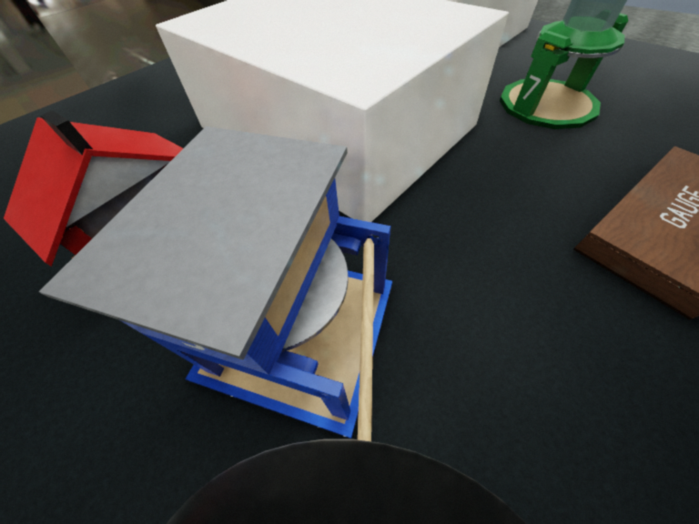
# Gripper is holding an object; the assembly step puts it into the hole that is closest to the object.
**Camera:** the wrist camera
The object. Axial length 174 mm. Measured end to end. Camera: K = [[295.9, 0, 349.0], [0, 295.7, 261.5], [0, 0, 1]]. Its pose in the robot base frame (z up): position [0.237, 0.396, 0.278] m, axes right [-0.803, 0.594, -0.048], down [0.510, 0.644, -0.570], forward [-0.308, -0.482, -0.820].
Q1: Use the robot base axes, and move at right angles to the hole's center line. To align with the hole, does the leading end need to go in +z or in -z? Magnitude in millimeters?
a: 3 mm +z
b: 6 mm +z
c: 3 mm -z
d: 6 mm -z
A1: c

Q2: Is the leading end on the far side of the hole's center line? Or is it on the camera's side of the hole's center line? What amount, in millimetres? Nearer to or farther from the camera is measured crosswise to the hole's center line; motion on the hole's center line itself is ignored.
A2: 2 mm to the camera's side

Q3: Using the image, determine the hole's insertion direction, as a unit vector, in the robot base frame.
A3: [-0.81, -0.59, 0.01]

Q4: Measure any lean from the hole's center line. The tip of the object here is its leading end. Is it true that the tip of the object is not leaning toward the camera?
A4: No

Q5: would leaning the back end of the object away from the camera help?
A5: no

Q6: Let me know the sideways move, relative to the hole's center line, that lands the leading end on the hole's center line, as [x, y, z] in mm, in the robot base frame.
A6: [-2.3, 3.1, -2.6]

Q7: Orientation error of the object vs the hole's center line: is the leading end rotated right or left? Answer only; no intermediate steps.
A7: left

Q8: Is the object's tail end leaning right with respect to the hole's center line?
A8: yes

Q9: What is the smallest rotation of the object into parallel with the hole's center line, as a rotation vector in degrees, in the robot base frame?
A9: [4, -6, -14]

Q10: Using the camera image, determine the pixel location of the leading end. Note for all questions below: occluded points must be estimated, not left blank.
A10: (369, 239)

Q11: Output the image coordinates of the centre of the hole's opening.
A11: (374, 239)

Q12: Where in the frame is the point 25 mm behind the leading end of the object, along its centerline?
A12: (368, 267)

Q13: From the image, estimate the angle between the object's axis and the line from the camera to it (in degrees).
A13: 58

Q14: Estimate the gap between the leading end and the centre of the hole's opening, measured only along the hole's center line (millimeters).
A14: 2

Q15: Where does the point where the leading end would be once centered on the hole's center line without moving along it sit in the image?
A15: (373, 242)

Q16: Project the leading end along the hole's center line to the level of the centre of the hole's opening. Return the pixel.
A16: (369, 236)

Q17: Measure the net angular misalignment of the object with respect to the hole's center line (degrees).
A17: 16
